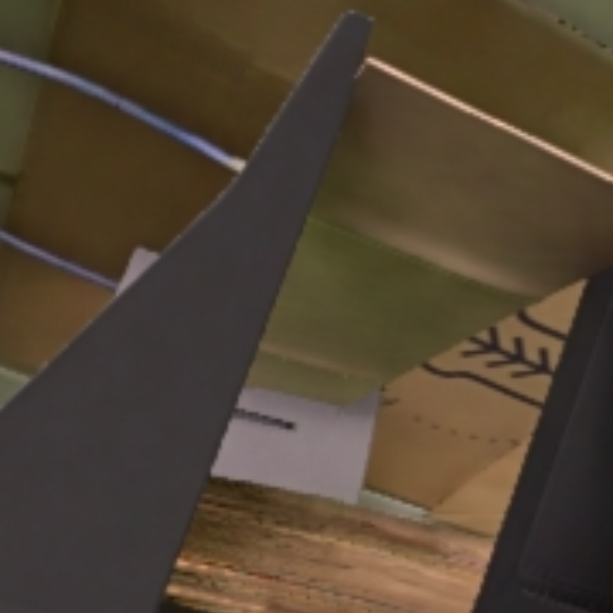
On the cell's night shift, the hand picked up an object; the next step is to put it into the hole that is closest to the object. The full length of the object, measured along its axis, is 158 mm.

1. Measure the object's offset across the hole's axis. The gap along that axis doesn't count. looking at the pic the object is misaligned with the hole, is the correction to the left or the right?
to the left
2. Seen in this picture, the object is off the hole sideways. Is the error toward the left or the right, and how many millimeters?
Toward the right, 12 mm
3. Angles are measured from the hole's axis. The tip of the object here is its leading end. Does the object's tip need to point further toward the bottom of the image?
No
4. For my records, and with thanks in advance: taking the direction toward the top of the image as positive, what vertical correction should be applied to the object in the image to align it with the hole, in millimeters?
-5 mm
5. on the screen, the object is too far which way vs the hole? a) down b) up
b
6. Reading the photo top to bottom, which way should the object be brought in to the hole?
Toward the bottom
